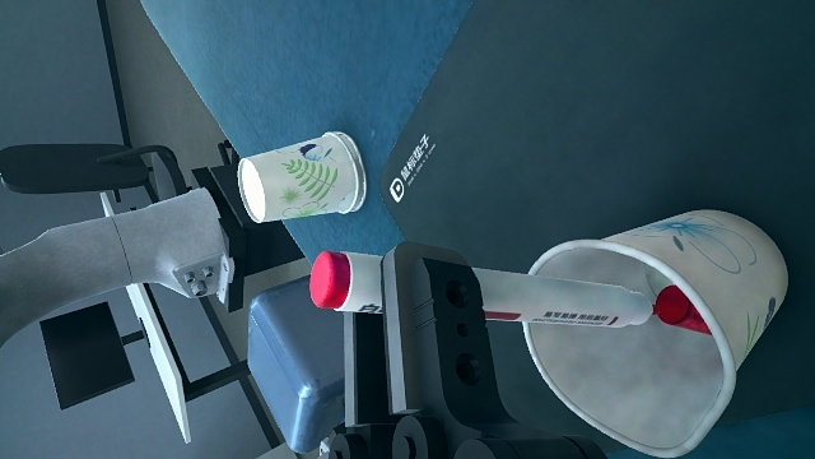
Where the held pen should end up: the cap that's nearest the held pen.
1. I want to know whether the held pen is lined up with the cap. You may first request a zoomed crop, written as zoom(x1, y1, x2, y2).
zoom(570, 260, 700, 390)
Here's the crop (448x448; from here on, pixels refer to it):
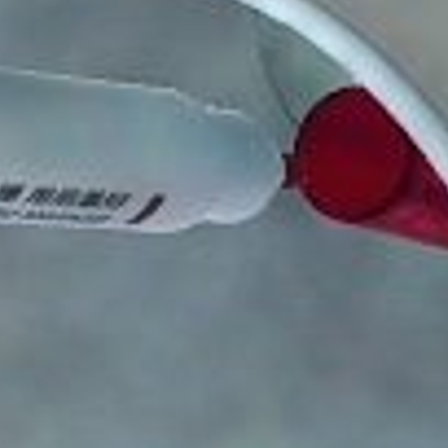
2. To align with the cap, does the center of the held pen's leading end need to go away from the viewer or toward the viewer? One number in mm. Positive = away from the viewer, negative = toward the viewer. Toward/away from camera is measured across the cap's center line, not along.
-0.1
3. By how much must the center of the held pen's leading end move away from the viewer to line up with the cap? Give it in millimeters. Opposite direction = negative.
-0.1
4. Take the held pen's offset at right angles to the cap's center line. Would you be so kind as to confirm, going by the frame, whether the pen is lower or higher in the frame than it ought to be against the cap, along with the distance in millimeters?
Lower, 3.6 mm
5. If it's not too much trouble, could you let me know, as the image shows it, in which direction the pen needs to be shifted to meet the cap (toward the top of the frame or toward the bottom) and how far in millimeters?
Toward the top of the frame, 3.6 mm
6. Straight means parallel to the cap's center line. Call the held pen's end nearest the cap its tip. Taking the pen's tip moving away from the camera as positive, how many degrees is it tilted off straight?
12°
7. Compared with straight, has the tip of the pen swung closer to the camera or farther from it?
farther
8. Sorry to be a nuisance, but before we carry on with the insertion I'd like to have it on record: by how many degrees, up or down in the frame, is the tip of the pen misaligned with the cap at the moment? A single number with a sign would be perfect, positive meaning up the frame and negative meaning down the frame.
+5°
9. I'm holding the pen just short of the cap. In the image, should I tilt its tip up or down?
Down
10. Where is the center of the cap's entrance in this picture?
(351, 153)
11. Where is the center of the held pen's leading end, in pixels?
(294, 171)
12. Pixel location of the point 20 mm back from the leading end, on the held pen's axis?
(185, 161)
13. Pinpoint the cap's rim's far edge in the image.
(300, 140)
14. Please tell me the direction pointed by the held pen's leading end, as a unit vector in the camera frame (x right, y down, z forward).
[0.84, 0.14, 0.52]
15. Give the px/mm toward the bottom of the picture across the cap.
9.0
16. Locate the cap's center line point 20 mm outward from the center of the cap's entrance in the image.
(217, 117)
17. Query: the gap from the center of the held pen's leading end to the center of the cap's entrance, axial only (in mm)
7.3
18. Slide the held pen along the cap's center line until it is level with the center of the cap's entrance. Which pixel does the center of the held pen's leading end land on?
(342, 184)
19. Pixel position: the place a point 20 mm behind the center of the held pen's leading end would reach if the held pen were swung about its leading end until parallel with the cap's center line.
(156, 136)
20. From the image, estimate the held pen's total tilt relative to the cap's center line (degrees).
13
